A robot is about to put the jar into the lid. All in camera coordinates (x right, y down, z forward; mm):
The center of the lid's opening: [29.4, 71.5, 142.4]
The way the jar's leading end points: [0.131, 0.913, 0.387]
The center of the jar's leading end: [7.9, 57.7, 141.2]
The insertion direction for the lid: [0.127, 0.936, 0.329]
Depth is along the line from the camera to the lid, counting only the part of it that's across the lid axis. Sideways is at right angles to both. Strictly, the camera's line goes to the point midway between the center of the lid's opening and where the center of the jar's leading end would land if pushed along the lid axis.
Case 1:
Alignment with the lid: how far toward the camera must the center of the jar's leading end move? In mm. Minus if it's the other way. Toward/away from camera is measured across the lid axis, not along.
2.7
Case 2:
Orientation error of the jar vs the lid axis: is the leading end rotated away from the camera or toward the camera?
away
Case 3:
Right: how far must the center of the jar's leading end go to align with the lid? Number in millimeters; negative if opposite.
19.8
